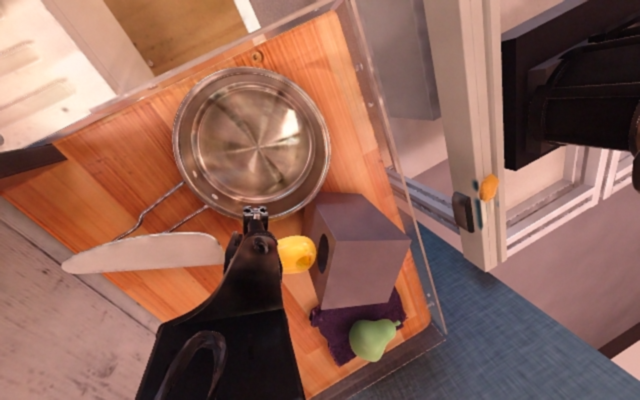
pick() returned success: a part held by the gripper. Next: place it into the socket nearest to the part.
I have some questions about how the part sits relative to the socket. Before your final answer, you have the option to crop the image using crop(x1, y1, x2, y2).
crop(150, 150, 360, 360)
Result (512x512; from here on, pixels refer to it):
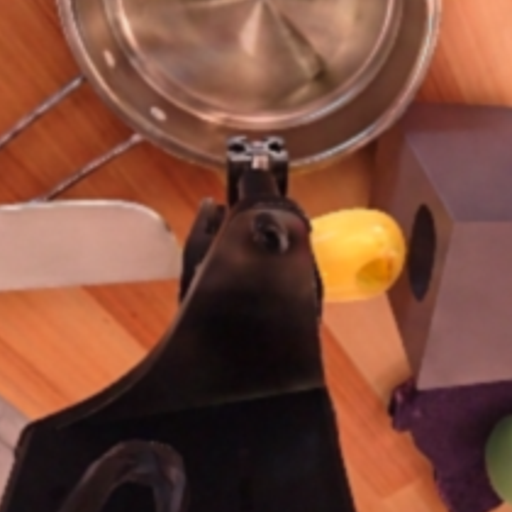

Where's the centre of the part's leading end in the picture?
(403, 253)

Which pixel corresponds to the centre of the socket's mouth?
(420, 252)

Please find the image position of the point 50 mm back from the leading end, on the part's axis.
(220, 255)

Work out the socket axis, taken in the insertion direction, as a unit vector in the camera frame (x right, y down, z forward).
[0.95, 0.04, 0.31]

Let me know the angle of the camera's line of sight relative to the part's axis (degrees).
74°

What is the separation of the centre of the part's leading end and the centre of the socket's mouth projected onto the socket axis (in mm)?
1.4 mm

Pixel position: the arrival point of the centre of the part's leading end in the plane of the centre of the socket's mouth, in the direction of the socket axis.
(408, 253)

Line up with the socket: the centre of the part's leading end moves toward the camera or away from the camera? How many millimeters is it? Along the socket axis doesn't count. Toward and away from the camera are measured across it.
toward, 11.3 mm

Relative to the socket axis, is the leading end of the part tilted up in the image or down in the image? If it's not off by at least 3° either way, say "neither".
neither

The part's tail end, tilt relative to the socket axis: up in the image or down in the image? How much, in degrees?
up, 1°

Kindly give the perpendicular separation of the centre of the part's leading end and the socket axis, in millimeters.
11.3 mm

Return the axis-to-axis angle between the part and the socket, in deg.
2°
